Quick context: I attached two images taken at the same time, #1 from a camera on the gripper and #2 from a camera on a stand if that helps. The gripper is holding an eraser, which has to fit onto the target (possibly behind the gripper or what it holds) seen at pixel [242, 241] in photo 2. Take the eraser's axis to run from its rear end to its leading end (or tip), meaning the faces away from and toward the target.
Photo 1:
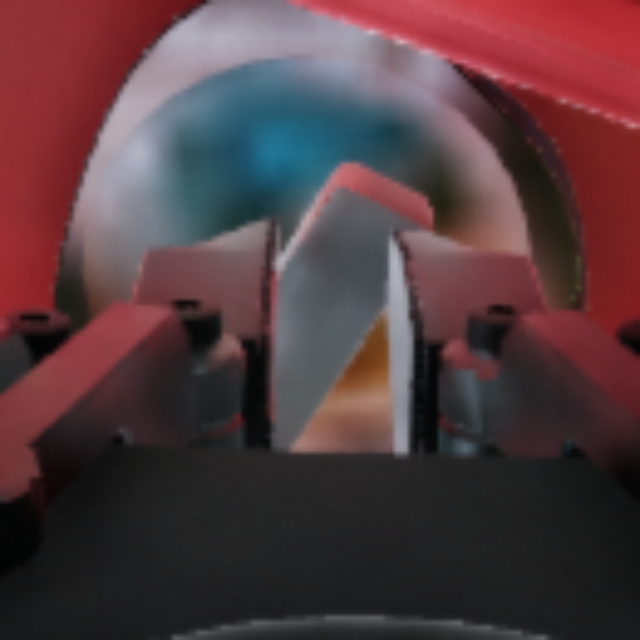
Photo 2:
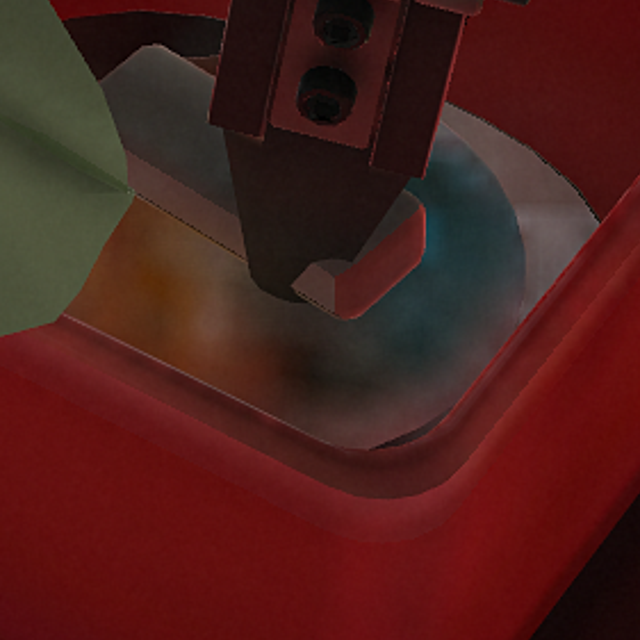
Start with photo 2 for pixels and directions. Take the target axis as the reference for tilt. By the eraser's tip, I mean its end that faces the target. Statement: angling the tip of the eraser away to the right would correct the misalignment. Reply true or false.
false
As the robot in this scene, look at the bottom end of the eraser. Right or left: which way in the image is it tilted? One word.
right
